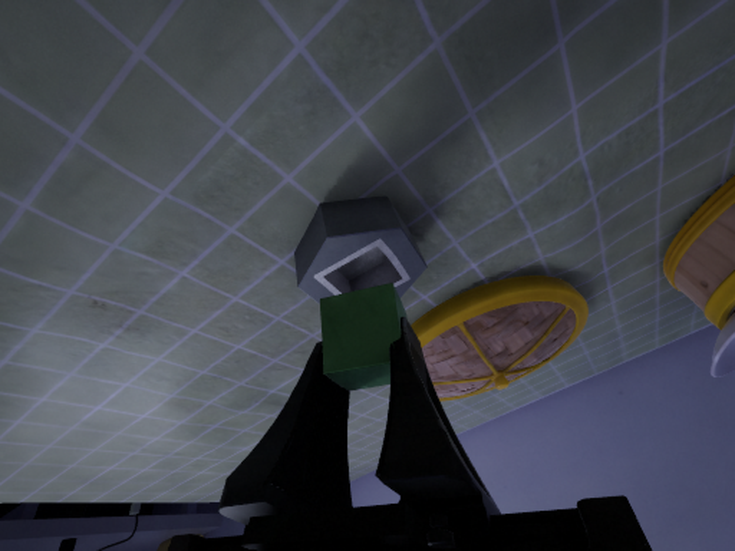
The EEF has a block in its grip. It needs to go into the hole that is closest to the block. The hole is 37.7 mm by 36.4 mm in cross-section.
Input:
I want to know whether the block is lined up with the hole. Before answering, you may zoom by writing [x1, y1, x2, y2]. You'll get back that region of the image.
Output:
[190, 60, 530, 400]
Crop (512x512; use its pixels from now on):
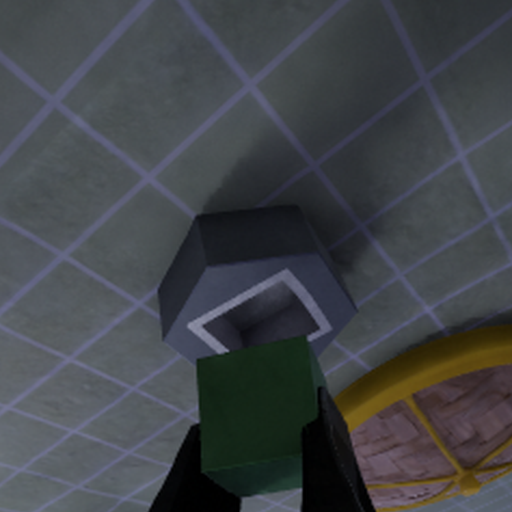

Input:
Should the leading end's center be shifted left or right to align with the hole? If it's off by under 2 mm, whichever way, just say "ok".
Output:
right

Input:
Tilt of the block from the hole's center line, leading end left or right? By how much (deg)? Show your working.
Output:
Leading end at (265, 369)
30 mm back along its center line: (274, 459)
If it were straight, that would be at (288, 449)
The difference has a component of 15.7 px left
At about 3.43 px/mm, that's 15.7 / 3.43 = 4.6 mm
Its tail end leans asin(4.6 / 30) = 9° that way, so its leading end points right
Answer: right, 9°

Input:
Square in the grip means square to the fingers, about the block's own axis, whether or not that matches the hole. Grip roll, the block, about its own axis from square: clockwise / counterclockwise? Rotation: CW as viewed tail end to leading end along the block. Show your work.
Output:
Across its leading end, its midline runs from (215, 380) to (317, 357)
Square in the fingers, that would run from (219, 383) to (315, 354)
So it's rolled about 9° clockwise
Answer: clockwise

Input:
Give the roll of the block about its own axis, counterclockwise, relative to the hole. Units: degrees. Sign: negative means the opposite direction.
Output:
-11

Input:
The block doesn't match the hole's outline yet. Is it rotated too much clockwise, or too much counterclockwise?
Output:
It's rotated too much clockwise.

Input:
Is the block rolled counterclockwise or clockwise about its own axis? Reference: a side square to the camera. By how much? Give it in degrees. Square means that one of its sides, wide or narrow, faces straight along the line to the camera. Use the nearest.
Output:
counterclockwise, 14°

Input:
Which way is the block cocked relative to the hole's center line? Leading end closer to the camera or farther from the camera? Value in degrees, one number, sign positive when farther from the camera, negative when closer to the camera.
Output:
-9

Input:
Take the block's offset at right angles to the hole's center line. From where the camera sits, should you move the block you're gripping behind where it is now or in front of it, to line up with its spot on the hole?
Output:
Behind

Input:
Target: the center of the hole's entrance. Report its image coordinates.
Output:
(264, 327)

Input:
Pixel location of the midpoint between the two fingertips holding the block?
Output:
(275, 429)

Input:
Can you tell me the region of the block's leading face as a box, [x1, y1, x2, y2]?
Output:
[195, 332, 327, 399]

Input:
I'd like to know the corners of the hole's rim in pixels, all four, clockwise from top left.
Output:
(200, 325), (283, 278), (322, 328), (247, 368)

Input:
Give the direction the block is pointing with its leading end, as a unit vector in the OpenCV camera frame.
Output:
[-0.09, -0.84, 0.54]

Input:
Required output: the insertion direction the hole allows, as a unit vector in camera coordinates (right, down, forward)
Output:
[-0.22, -0.71, 0.67]

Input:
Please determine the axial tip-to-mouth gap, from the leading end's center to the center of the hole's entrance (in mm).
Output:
35.8 mm

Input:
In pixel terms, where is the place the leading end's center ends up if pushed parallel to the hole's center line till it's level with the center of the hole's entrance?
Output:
(245, 295)

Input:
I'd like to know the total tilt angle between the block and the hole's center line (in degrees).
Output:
13°
